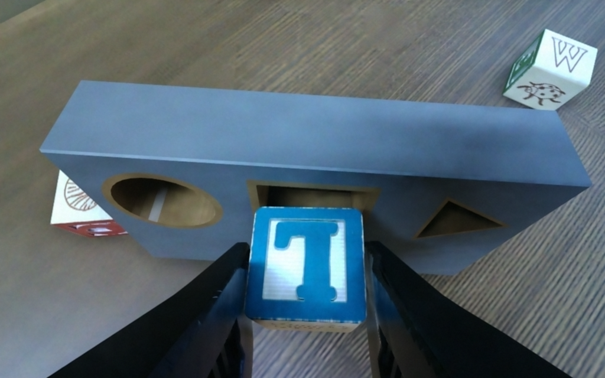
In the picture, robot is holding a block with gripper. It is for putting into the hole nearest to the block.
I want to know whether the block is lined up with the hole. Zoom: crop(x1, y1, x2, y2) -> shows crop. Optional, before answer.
crop(200, 118, 460, 378)
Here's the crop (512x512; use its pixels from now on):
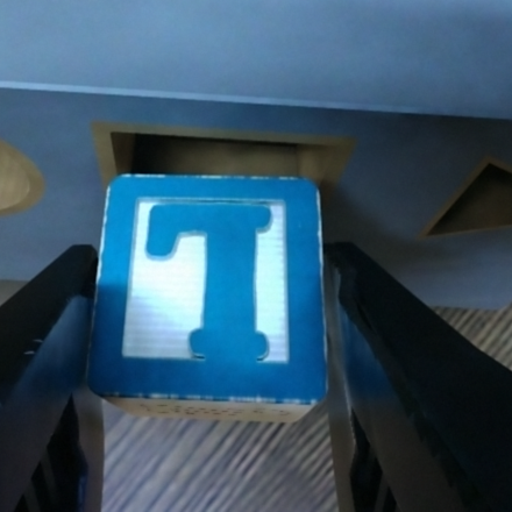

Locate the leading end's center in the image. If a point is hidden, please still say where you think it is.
[215, 212]

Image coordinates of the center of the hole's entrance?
[216, 188]

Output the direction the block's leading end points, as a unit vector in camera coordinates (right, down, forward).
[0.04, -0.88, 0.47]

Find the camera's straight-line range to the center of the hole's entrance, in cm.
10.2 cm

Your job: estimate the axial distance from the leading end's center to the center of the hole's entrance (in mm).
2 mm

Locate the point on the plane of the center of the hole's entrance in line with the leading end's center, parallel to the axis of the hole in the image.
[215, 200]

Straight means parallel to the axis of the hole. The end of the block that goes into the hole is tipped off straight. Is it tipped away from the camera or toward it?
toward

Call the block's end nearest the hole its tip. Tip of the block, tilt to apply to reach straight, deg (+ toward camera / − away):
-3°

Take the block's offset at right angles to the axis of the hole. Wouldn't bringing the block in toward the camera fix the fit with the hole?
Yes

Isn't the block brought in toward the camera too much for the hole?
No

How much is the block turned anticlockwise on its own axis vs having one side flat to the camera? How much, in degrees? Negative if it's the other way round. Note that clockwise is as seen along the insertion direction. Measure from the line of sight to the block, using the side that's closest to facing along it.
+2

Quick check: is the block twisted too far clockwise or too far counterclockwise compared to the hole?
counterclockwise

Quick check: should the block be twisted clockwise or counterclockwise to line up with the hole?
clockwise

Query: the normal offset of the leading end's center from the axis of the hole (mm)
4 mm

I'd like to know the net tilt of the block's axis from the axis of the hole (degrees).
3°
